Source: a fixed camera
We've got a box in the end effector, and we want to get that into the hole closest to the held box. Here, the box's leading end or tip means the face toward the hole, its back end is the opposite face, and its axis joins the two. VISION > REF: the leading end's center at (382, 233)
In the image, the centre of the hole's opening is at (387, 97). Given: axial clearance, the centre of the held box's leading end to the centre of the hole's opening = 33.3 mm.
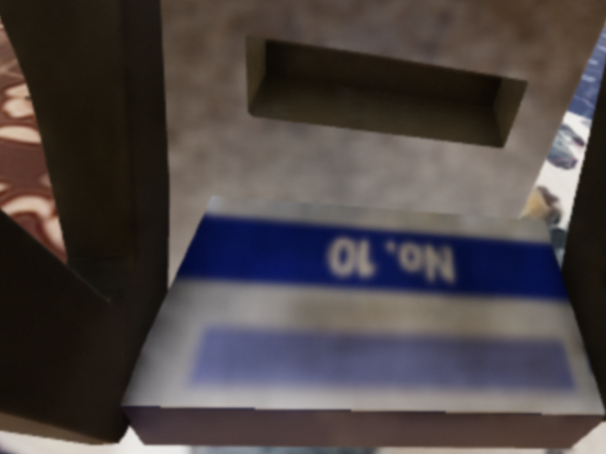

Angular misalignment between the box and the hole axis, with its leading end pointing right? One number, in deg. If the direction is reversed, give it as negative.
0
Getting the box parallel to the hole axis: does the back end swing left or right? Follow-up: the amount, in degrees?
0°
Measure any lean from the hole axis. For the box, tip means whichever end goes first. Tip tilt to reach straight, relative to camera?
5° away from the camera.
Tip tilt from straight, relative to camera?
5° toward the camera.
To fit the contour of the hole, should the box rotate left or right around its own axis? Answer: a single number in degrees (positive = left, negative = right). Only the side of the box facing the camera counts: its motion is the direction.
-2
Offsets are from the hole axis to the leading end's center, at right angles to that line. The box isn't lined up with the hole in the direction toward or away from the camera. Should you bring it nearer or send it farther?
Nearer
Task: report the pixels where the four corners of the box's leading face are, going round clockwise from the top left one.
(210, 192), (546, 218), (521, 265), (221, 247)
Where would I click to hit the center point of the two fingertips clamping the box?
(376, 375)
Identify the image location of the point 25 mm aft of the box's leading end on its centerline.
(375, 407)
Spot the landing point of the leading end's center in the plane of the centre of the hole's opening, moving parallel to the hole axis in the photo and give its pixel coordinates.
(387, 112)
